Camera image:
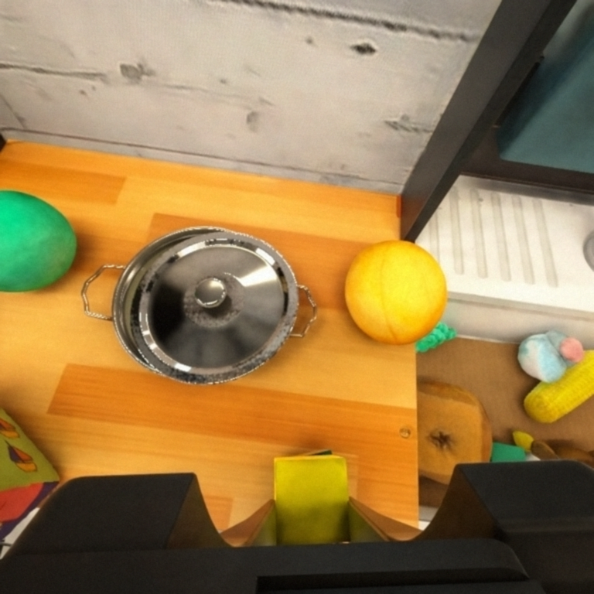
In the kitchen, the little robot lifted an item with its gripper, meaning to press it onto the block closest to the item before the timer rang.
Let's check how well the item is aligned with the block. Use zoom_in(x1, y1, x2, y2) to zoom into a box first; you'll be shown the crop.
zoom_in(250, 420, 400, 570)
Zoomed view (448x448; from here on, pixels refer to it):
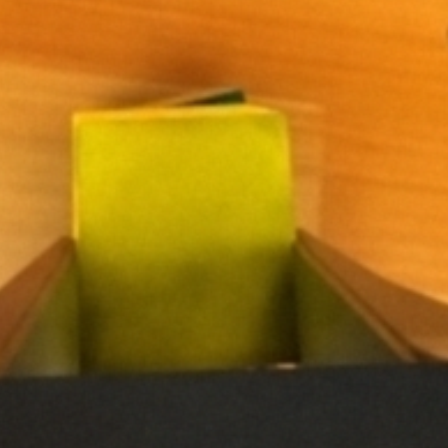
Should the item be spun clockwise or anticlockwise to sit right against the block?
anticlockwise
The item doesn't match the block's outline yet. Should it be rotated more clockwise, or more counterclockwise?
It should be rotated more counterclockwise.
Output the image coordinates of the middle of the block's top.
(181, 202)
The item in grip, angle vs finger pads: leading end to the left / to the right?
Left
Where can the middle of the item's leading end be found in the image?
(166, 210)
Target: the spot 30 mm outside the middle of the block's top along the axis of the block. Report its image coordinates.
(203, 229)
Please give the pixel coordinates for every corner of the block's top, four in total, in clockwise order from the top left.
(78, 126), (245, 88), (288, 282), (110, 328)
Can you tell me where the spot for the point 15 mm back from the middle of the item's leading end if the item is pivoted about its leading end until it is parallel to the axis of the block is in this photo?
(175, 223)
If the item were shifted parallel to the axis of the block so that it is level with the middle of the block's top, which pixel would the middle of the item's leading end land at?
(163, 205)
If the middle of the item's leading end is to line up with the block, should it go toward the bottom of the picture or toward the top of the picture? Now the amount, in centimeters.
0.04 cm up
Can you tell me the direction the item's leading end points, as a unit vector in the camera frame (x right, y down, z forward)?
[-0.08, 0.39, 0.92]
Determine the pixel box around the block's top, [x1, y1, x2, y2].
[78, 88, 288, 328]
